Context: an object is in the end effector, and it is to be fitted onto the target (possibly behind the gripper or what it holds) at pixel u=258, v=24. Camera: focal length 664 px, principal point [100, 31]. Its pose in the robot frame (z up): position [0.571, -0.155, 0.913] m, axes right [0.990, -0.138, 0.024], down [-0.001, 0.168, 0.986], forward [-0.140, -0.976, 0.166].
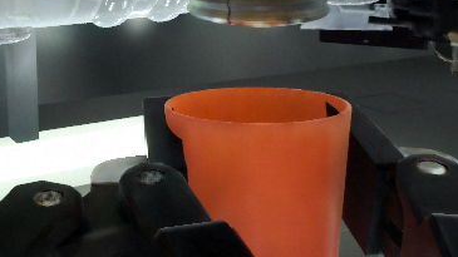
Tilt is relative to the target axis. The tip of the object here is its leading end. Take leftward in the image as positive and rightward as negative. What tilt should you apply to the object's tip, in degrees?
-3°
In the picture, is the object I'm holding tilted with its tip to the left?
Yes
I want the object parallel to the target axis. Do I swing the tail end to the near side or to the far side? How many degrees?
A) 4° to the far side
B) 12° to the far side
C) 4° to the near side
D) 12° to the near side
A
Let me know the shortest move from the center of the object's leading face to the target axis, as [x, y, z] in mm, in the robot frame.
[0.5, -1.9, 0.0]
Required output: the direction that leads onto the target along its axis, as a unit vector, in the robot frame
[0.00, 0.00, -1.00]
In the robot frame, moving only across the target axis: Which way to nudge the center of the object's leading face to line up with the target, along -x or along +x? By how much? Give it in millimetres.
1 mm +x
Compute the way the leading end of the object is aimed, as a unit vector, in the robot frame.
[-0.04, -0.08, -1.00]
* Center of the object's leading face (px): [255, 101]
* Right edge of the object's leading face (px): [352, 100]
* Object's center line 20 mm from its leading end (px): [257, 188]
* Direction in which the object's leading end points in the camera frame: [-0.05, -1.00, -0.08]
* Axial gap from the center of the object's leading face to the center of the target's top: 17 mm
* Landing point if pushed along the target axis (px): [256, 25]
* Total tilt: 5°
